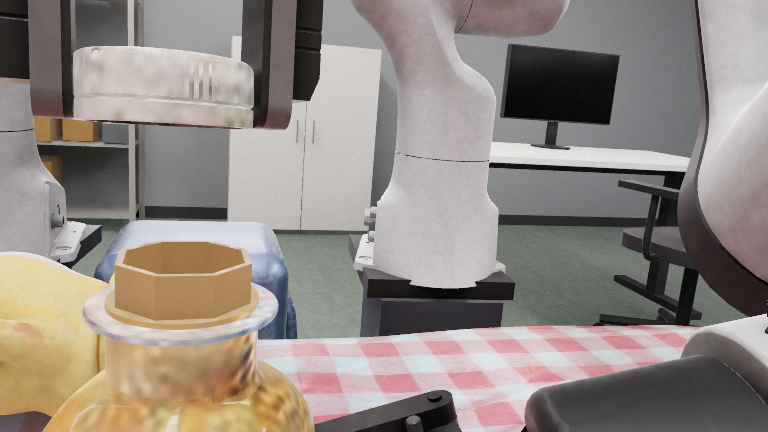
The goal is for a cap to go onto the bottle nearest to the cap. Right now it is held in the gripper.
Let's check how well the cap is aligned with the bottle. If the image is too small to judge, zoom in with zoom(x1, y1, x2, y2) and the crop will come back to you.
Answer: zoom(0, 20, 320, 340)
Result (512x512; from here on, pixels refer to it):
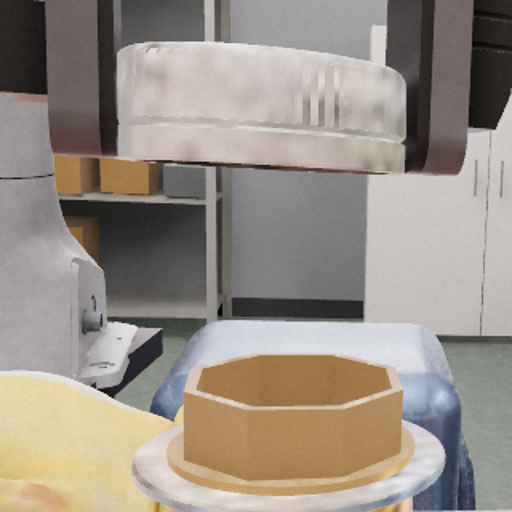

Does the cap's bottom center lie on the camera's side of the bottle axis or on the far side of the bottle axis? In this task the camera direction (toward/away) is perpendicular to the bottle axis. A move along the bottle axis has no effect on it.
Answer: camera's side

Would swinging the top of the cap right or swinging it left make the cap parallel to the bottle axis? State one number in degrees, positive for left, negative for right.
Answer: 0

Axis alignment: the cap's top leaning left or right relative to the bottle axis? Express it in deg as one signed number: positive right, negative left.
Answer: 0

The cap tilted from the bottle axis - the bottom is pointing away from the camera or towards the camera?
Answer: towards

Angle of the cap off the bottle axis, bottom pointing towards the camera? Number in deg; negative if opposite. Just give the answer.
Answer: 6

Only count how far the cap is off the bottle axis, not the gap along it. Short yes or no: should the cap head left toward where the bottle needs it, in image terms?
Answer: No

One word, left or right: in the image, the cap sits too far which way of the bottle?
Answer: left

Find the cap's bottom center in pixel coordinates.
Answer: (265, 167)

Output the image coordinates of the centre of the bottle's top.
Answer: (296, 377)

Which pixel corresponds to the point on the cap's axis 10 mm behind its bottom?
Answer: (266, 89)

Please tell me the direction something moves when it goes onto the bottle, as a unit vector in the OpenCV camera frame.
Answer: [-0.08, 0.98, 0.20]

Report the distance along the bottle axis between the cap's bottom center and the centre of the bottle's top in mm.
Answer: 29.3 mm

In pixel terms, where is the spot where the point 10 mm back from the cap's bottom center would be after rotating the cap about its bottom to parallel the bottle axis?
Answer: (266, 89)

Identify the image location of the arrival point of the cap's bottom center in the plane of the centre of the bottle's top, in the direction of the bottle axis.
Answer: (264, 382)
